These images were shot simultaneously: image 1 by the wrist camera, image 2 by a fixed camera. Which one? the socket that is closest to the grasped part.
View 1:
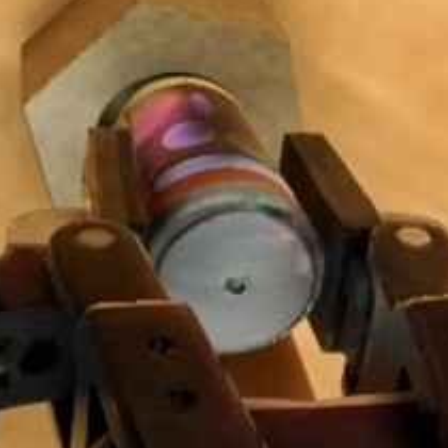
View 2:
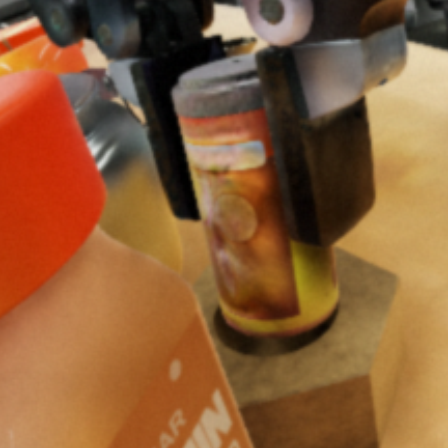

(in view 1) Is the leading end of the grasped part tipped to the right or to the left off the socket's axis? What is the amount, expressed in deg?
0°
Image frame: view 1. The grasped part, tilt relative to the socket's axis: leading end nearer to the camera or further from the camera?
Further
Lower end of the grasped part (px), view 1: [179, 139]
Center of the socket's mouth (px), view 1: [171, 140]
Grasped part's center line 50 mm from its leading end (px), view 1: [217, 267]
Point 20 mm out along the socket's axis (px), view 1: [186, 194]
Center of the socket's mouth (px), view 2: [275, 310]
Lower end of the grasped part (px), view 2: [281, 305]
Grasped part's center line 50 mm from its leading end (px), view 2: [236, 94]
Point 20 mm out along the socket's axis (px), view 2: [255, 240]
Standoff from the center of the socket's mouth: 1 mm
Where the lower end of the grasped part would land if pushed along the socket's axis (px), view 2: [282, 309]
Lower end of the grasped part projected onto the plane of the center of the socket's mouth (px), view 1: [178, 136]
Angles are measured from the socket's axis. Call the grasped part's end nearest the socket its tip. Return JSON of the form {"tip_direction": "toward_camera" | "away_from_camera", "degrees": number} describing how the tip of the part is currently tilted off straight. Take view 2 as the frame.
{"tip_direction": "toward_camera", "degrees": 6}
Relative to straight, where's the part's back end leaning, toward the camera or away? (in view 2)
It's leaning away from the camera.
